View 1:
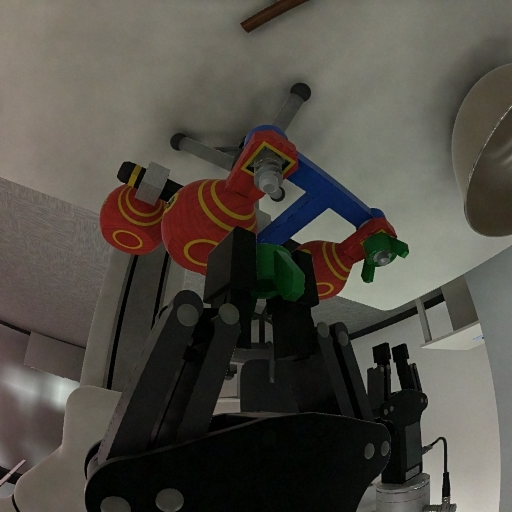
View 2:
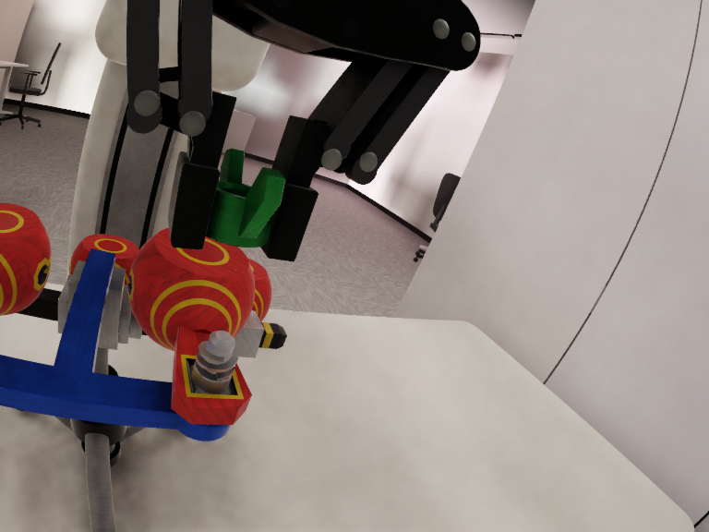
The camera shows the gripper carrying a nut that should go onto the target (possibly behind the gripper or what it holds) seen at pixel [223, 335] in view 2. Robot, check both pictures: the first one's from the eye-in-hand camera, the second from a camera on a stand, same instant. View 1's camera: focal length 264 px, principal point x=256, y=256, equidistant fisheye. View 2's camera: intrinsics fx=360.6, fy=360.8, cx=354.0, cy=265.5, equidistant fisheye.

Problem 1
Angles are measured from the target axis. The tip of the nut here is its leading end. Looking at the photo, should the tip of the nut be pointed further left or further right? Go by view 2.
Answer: It should be pointed further left.
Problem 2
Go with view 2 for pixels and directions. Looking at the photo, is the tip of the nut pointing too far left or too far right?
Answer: It's pointing too far right.
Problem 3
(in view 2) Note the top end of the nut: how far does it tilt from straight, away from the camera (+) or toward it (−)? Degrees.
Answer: 2°
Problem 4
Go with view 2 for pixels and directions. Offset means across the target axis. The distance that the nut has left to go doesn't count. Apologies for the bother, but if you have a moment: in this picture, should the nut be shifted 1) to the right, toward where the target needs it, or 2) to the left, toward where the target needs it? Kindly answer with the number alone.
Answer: 1
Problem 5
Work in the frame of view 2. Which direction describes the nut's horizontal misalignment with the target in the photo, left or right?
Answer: Left
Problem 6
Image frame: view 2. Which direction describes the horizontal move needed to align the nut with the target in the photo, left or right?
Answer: Right
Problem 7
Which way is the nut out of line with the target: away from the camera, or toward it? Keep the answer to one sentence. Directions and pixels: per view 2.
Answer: It is out of line away from the camera.
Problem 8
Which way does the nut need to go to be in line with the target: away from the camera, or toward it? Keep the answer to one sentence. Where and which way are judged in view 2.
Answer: It needs to go toward the camera.
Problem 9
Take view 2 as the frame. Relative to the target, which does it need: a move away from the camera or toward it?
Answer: toward
